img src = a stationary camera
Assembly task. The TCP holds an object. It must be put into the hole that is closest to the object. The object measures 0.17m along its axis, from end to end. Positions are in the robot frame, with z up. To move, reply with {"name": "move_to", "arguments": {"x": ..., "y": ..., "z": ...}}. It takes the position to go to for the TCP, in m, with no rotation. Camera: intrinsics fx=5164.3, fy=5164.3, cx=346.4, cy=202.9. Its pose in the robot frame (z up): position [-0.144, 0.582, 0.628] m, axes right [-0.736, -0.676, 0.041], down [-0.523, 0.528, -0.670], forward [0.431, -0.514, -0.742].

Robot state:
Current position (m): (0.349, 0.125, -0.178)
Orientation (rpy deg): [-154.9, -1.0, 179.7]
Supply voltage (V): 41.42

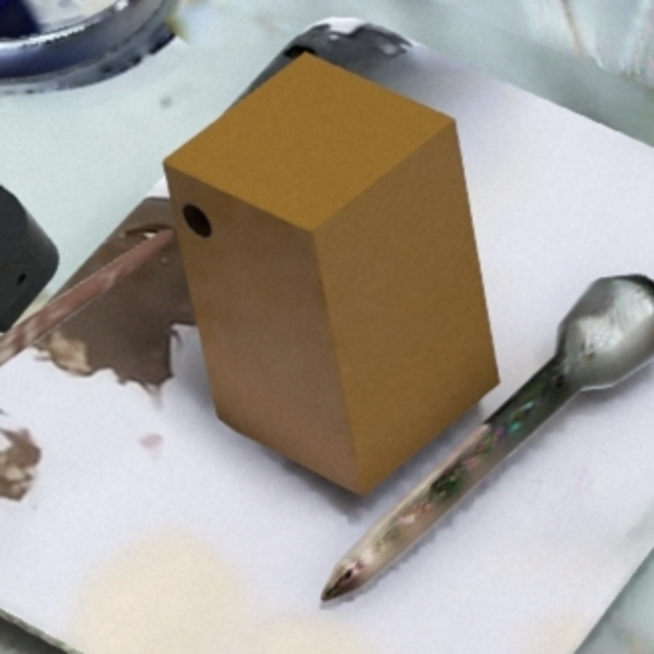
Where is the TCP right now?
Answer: (0.349, 0.125, -0.178)
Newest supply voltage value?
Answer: 41.42 V
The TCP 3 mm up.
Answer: {"name": "move_to", "arguments": {"x": 0.349, "y": 0.125, "z": -0.175}}
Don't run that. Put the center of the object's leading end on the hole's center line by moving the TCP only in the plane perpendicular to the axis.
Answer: {"name": "move_to", "arguments": {"x": 0.345, "y": 0.125, "z": -0.174}}
